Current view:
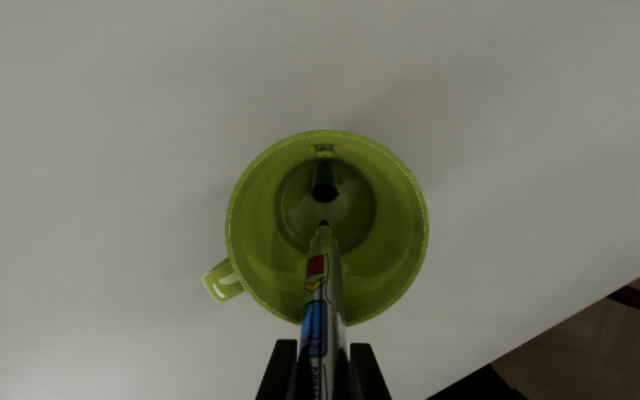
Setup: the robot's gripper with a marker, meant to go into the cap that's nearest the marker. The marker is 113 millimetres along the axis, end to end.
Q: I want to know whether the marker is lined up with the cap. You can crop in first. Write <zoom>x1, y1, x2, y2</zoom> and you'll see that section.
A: <zoom>280, 180, 380, 280</zoom>
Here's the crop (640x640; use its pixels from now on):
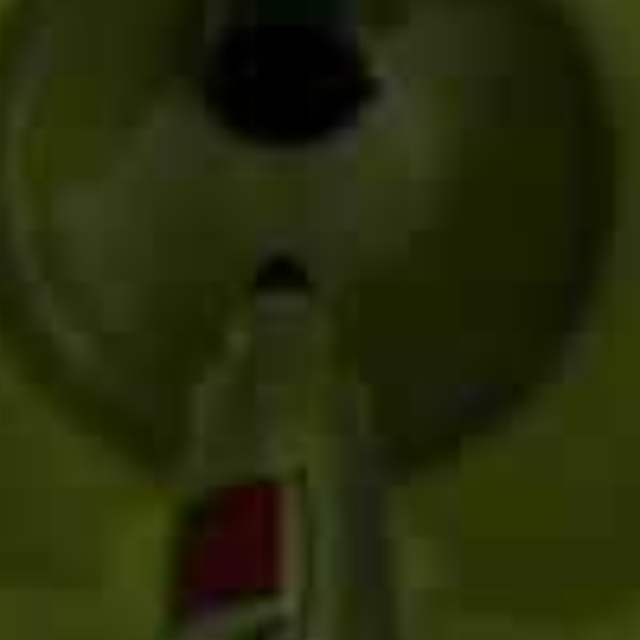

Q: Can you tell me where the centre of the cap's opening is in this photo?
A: [284, 84]

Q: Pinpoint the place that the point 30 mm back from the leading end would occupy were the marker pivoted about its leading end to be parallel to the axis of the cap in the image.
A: [278, 546]

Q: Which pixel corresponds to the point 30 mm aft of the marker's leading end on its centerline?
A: [279, 544]

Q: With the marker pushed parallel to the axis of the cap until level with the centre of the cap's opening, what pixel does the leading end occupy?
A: [283, 98]

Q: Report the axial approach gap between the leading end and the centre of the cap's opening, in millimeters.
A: 24.5 mm

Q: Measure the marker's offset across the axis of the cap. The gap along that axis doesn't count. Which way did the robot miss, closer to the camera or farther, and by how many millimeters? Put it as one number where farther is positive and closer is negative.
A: +2.0 mm

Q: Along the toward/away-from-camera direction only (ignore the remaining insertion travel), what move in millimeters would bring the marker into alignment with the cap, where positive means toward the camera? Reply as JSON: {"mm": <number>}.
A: {"mm": 2.0}

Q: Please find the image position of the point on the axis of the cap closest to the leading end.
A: [282, 250]

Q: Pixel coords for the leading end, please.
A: [281, 265]

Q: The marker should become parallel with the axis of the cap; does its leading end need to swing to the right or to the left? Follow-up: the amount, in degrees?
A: right, 0.1°

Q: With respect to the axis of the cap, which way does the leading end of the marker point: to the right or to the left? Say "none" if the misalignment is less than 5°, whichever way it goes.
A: none

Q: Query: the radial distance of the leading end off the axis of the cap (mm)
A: 2.0 mm
